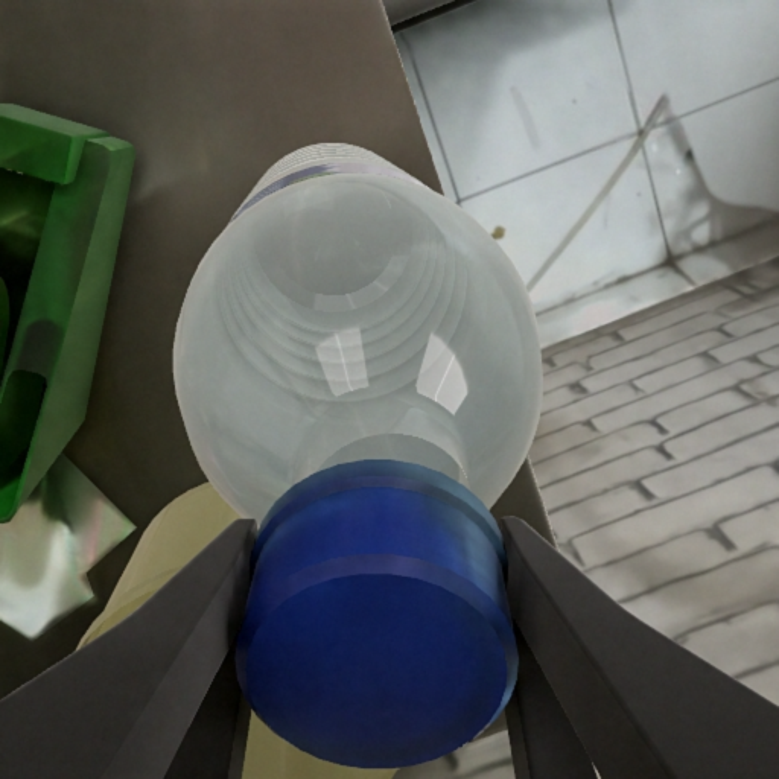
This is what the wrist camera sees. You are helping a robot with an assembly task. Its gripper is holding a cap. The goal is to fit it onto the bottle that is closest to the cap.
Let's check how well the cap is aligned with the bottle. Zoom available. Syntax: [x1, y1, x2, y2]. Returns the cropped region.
[160, 359, 580, 779]
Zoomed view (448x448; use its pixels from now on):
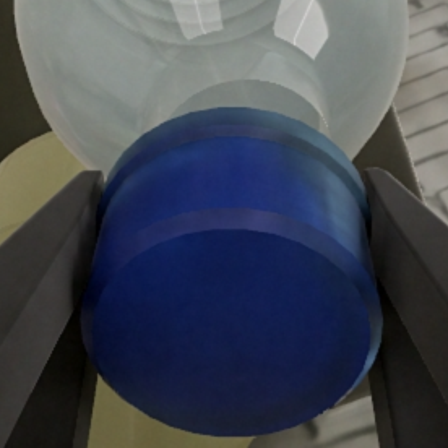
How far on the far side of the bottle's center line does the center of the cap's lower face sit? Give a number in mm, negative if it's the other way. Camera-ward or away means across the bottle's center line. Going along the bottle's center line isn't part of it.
2.3
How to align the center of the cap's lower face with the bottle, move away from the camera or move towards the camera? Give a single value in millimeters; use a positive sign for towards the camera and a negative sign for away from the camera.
2.3
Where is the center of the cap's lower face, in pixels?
(234, 224)
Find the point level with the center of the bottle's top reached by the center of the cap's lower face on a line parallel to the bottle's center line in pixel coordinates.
(227, 182)
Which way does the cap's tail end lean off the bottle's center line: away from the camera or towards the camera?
away
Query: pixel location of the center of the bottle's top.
(244, 164)
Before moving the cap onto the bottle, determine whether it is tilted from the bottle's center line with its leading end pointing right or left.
right
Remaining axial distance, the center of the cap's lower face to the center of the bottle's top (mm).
11.1 mm
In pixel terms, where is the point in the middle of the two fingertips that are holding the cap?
(233, 205)
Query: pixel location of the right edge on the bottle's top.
(334, 148)
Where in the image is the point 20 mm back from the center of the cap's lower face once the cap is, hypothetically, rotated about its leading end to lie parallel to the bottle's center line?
(249, 323)
